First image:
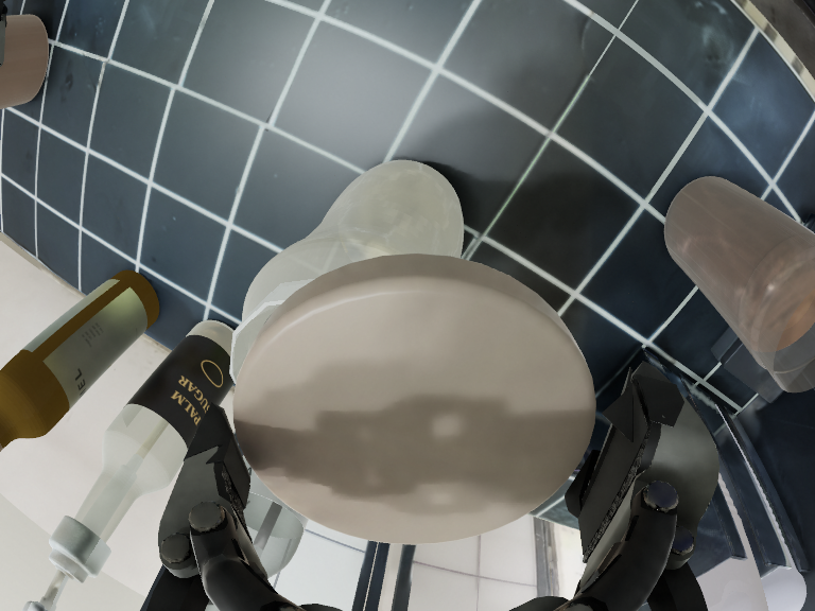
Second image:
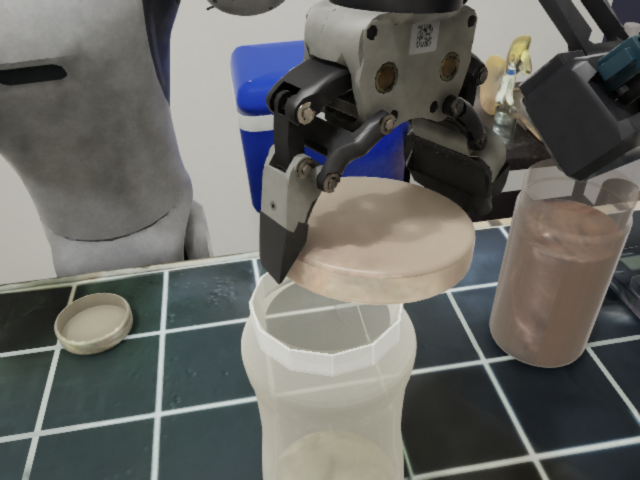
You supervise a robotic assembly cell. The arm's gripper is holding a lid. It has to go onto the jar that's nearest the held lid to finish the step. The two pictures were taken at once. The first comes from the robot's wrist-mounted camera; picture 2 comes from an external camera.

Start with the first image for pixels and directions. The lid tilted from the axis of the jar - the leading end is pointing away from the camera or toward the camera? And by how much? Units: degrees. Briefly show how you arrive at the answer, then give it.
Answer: Leading end at (414, 413)
10 mm back along its center line: (414, 435)
If it were straight, that would be at (410, 436)
The difference has a component of 1.9 px toward the camera
At about 2.25 px/mm, that's 1.9 / 2.25 = 0.8 mm
Its tail end leans asin(0.8 / 10) = 5° that way, so its leading end points away from the camera
Answer: 5° away
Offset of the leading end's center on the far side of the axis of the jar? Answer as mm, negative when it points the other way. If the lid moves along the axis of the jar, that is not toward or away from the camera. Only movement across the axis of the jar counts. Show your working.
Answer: The first image: leading end at (414, 413), jar at (326, 392)
The second image: leading end at (368, 246), jar at (326, 297)
Let g be the gap along the axis, d the offset away from the first image's camera, and s the offset to the right in the first image
s ≈ 30.3 mm
In the first image it looks -4.4 mm out along the axis: 0.72 g + 0.69 d - 0.1 s = -4.4
In the second image it looks 26.0 mm out along the axis: 0.74 g - 0.63 d + 0.25 s = 26.0
Solving: g = 12.3 mm, d = -14.8 mm
Answer: -14.8
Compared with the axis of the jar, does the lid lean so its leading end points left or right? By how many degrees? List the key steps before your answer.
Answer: Leading end at (414, 413)
10 mm back along its center line: (414, 435)
If it were straight, that would be at (410, 436)
The difference has a component of 3.5 px right
At about 3.36 px/mm, that's 3.5 / 3.36 = 1.0 mm
Its tail end leans asin(1.0 / 10) = 6° that way, so its leading end points left
Answer: 6° left
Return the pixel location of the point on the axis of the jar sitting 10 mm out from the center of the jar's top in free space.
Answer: (318, 411)
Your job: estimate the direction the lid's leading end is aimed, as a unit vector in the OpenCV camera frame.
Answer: [0.01, -0.45, 0.89]
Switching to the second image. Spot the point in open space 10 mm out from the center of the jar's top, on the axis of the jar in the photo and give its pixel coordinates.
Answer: (326, 282)
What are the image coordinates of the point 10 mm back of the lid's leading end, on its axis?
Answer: (369, 230)
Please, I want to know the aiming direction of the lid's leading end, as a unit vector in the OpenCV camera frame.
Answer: [-0.03, 0.87, 0.50]
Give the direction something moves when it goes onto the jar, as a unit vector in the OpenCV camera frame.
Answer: [0.03, 0.80, 0.60]
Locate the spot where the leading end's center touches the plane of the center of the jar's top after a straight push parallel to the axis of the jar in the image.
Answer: (367, 264)
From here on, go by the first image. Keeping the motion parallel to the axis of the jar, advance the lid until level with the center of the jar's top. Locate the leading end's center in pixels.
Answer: (418, 387)
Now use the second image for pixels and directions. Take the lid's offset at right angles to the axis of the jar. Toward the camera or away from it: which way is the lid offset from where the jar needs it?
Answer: Away
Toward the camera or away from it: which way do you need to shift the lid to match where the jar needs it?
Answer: Toward
